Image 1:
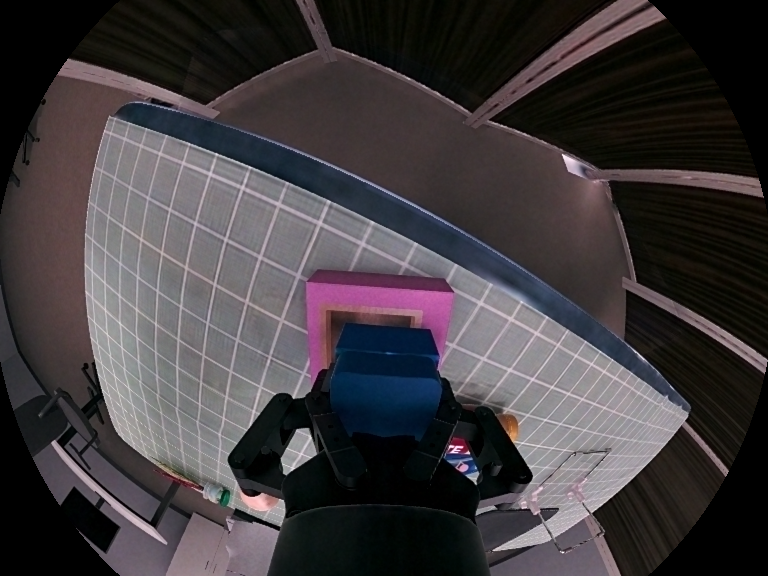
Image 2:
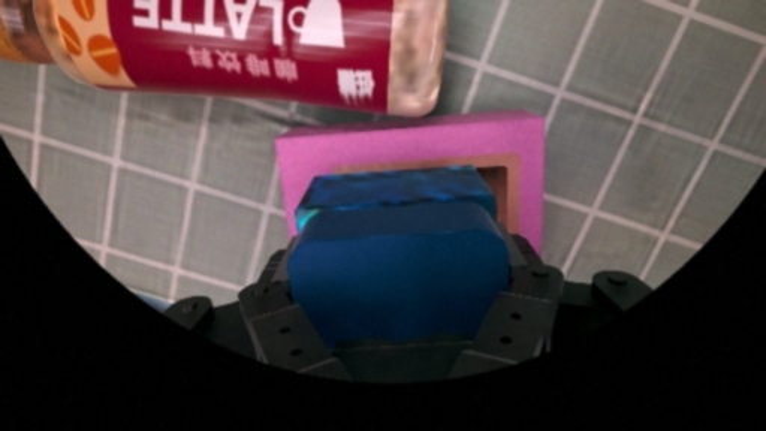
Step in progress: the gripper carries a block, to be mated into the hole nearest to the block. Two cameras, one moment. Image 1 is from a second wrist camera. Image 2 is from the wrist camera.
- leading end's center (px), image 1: (384, 362)
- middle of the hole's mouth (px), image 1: (368, 351)
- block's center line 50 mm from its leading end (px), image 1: (383, 405)
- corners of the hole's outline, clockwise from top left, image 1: (325, 309), (415, 316), (405, 386), (327, 380)
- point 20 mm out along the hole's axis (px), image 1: (366, 366)
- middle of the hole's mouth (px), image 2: (429, 247)
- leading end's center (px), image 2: (397, 244)
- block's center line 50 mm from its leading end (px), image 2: (401, 310)
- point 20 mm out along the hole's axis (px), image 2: (432, 266)
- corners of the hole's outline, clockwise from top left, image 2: (344, 177), (507, 165), (507, 310), (360, 319)
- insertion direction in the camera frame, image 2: [0.03, -0.31, 0.95]
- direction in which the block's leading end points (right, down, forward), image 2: [0.01, -0.35, 0.94]
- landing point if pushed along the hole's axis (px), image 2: (397, 238)
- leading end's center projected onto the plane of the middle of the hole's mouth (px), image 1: (384, 358)
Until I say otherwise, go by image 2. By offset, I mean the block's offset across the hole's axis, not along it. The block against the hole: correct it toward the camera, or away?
away
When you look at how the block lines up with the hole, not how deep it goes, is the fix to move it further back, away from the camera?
Yes
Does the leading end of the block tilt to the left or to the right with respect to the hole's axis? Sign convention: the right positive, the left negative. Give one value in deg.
-0.8
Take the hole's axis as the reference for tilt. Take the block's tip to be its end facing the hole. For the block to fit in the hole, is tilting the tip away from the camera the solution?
Yes
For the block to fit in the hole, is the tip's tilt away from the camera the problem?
No
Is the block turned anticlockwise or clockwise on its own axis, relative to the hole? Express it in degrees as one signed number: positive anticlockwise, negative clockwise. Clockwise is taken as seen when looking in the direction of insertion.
-0.4
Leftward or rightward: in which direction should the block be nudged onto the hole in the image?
Rightward
